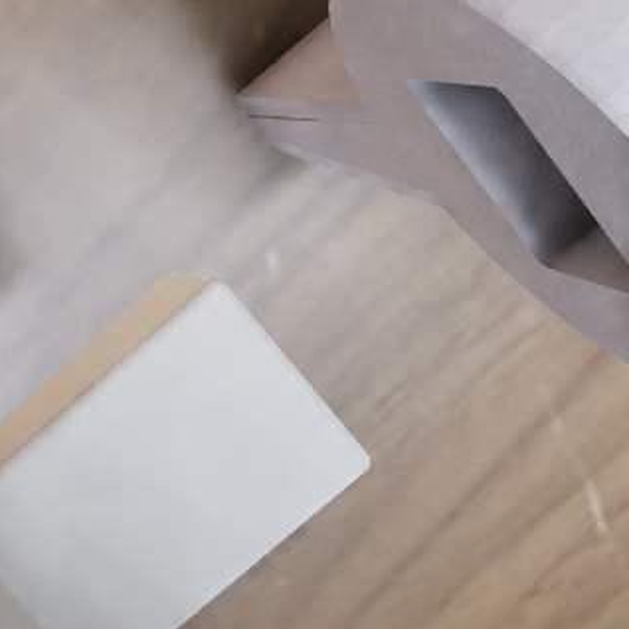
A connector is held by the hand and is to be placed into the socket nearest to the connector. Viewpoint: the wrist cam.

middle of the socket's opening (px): (522, 184)
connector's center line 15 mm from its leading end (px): (140, 472)
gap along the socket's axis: 25 mm
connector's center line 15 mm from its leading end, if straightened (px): (137, 469)
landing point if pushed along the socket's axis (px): (497, 171)
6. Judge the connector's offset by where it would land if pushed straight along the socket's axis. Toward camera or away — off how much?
2 mm away from the camera.
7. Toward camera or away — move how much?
2 mm toward the camera.
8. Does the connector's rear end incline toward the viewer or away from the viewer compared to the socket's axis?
toward
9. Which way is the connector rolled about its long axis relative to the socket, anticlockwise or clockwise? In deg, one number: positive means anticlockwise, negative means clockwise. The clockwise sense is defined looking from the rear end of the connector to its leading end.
6.6
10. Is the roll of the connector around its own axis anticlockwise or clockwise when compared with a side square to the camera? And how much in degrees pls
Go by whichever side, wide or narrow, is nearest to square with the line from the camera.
16.6° clockwise
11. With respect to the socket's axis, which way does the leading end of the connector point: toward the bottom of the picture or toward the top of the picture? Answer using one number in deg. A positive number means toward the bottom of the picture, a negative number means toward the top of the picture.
-1.4
